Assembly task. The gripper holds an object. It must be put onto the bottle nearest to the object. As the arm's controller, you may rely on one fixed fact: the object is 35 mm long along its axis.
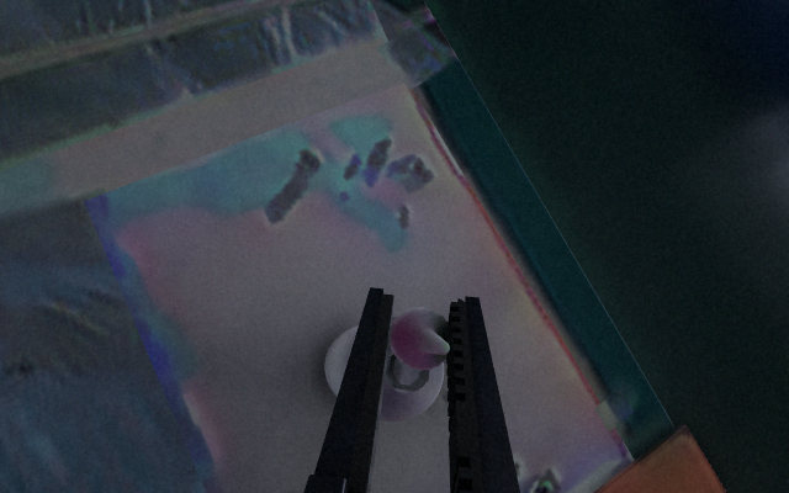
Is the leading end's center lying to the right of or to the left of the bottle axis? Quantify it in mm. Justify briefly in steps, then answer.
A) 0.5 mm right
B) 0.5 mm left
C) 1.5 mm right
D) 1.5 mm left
Leading end at [416, 336], bottle at [409, 368]
Gap along the axis ≈ 3.1 mm
Pushed straight on, it lands at [414, 337]
Its miss has a component of 5.2 px to the right
Scale that way ≈ 3.37 px/mm
Offset = 5.2 / 3.37 = 1.5 mm
Answer: C

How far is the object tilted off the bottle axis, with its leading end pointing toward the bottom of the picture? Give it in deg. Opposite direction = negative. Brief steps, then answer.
Leading end at [416, 336]
30 mm back along its center line: [436, 345]
If it were straight, that would be at [447, 326]
The difference has a component of 18.6 px toward the bottom of the picture
At about 4.61 px/mm, that's 18.6 / 4.61 = 4.0 mm
Its back end leans asin(4.0 / 30) = 8° that way, so its leading end points toward the top of the picture
Answer: -8

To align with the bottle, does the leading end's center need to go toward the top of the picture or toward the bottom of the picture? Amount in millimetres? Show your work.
Leading end at [416, 336], bottle at [409, 368]
Gap along the axis ≈ 3.1 mm
Pushed straight on, it lands at [414, 337]
Its miss has a component of 31.5 px toward the top of the picture
Scale that way ≈ 3.54 px/mm
Offset = 31.5 / 3.54 = 8.9 mm
Answer: 8.9 mm down

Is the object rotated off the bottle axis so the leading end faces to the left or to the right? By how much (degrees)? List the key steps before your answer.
Leading end at [416, 336]
30 mm back along its center line: [436, 345]
If it were straight, that would be at [447, 326]
The difference has a component of 10.5 px to the left
At about 4.38 px/mm, that's 10.5 / 4.38 = 2.4 mm
Its back end leans asin(2.4 / 30) = 5° that way, so its leading end points to the right
Answer: 5° right
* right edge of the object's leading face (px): [445, 336]
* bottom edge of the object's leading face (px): [416, 366]
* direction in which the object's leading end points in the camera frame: [-0.10, 0.14, 0.99]
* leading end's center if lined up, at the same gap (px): [411, 368]
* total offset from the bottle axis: 9.0 mm
